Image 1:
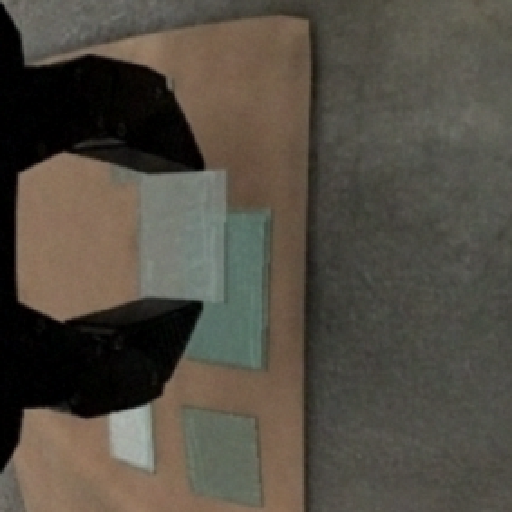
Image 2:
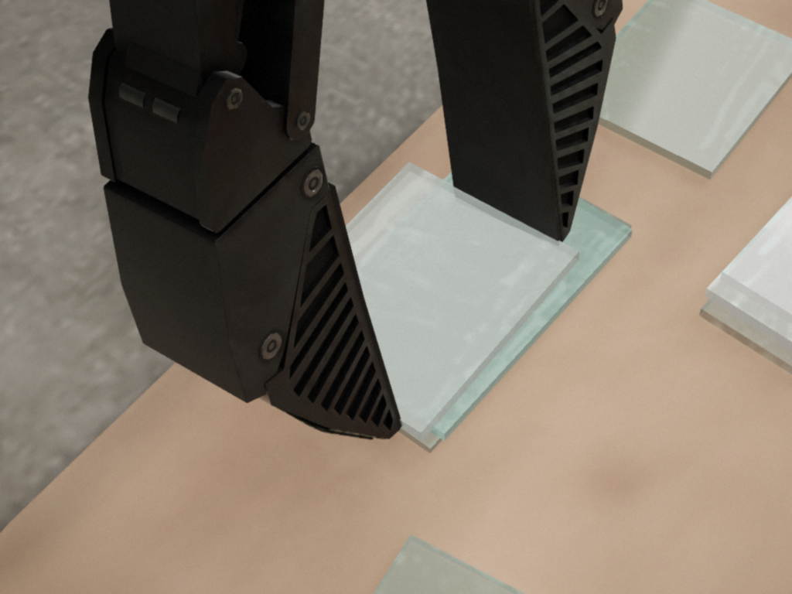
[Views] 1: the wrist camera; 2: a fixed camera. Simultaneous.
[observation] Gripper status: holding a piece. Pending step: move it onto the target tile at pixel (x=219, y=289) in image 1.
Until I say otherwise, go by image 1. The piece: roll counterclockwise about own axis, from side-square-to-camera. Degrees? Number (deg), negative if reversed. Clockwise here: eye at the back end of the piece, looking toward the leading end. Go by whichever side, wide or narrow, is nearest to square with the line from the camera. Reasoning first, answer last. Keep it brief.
Across its leading end, its midline runs from (182, 299) to (183, 172)
Square to the camera, that would run from (184, 299) to (182, 172)
So it's rolled about 1° clockwise
So: -1
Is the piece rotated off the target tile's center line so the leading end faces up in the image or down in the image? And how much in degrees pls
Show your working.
Leading end at (182, 235)
10 mm back along its center line: (170, 236)
If it were straight, that would be at (169, 236)
The difference has a component of 0.3 px down in the image
At about 2.43 px/mm, that's 0.3 / 2.43 = 0.1 mm
Its back end leans asin(0.1 / 10) = 1° that way, so its leading end points up in the image
So: up, 1°
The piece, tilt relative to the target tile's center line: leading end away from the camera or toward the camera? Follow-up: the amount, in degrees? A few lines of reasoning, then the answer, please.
Leading end at (182, 235)
10 mm back along its center line: (170, 236)
If it were straight, that would be at (169, 236)
The difference has a component of 1.2 px toward the camera
At about 1.95 px/mm, that's 1.2 / 1.95 = 0.6 mm
Its back end leans asin(0.6 / 10) = 3° that way, so its leading end points away from the camera
So: away, 3°
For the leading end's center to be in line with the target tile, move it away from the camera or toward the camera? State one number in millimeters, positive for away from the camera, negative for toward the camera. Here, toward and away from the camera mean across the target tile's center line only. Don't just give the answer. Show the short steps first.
Image 1: leading end at (182, 235), target tile at (219, 289)
Image 2: leading end at (415, 296), target tile at (464, 276)
Let g be the gap along the axis, d the offset away from image 1's camera, and s the offset downward in image 1
s ≈ -25.9 mm
In image 1 it looks 11.4 mm out along the axis: 0.5 g + 0.86 d + 0.1 s = 11.4
In image 2 it looks -4.5 mm out along the axis: 0.6 g - 0.36 d + 0.72 s = -4.5
Solving: g = 24.7 mm, d = 1.9 mm
So: -1.9
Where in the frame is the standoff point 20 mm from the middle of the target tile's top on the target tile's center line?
(197, 294)
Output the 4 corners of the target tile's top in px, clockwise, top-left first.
(183, 212), (265, 214), (261, 369), (181, 356)
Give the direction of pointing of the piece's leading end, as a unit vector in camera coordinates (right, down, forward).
[0.18, -0.07, 0.98]
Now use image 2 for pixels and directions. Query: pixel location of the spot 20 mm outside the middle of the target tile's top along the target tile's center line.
(466, 222)
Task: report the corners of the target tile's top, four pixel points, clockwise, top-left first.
(287, 326), (481, 139), (634, 228), (445, 435)
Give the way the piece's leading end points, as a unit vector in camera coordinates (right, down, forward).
[0.06, 0.62, 0.79]
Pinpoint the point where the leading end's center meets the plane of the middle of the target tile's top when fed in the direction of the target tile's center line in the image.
(416, 362)
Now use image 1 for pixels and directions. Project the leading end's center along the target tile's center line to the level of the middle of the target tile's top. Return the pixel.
(210, 235)
